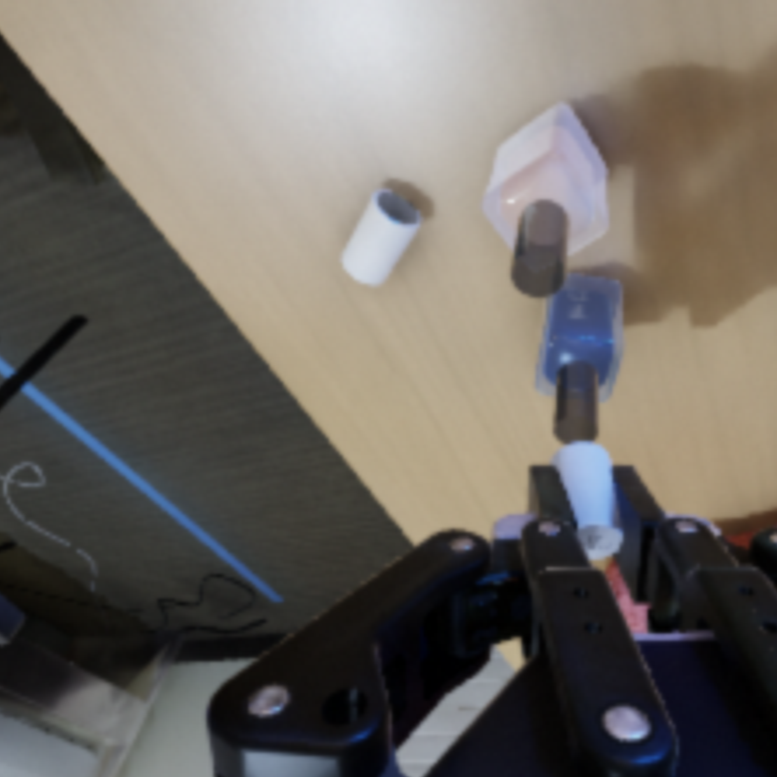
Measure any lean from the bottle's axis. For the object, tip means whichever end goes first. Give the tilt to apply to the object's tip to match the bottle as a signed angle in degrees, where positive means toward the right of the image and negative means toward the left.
+8°

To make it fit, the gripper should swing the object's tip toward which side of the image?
Right

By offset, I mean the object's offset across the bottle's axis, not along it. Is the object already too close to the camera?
No

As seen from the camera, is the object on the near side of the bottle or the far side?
far
